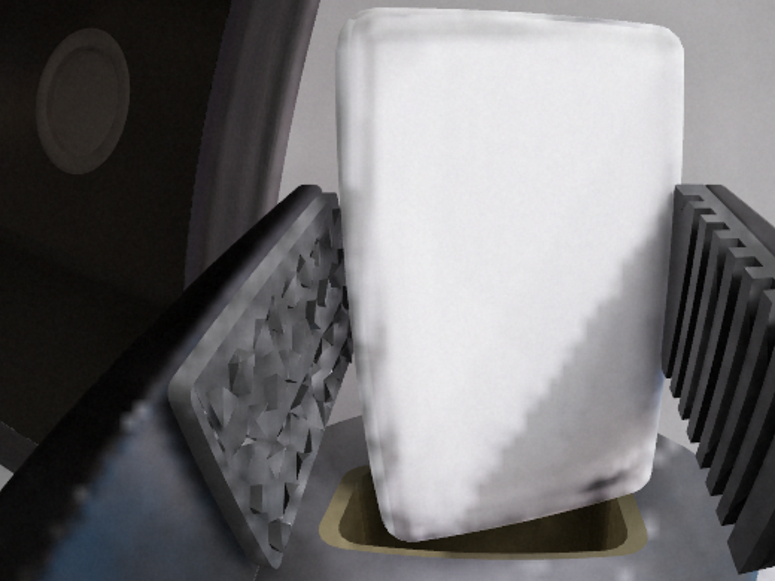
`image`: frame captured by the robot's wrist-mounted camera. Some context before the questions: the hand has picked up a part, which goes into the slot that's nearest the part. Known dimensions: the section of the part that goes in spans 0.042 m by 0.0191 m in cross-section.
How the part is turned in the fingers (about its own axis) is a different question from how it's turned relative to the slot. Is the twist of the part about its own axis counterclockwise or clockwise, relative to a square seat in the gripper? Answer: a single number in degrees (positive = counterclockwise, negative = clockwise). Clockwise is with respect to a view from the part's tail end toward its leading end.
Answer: 18
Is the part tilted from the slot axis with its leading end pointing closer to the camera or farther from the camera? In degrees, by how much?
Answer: farther, 6°
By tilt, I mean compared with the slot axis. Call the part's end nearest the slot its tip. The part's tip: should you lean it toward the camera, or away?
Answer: toward
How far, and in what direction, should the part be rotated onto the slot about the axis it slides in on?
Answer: 19 degrees clockwise
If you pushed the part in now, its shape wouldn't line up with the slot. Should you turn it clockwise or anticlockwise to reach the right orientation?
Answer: Turn it clockwise.
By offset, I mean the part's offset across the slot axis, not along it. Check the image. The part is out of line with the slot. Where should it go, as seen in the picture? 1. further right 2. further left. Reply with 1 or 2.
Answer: 2
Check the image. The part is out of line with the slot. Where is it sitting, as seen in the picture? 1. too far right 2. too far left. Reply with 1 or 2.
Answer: 1
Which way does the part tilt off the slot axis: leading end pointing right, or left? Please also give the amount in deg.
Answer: right, 1°
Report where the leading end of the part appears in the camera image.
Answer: [513, 493]
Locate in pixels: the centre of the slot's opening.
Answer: [482, 510]
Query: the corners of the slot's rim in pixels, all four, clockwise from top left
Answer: [363, 468], [609, 472], [632, 548], [330, 540]
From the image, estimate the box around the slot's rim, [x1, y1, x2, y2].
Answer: [330, 468, 632, 548]
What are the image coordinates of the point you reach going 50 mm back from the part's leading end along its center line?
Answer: [513, 175]
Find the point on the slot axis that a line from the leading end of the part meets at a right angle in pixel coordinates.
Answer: [482, 493]
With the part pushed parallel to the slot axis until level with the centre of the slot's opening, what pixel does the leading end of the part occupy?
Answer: [513, 510]
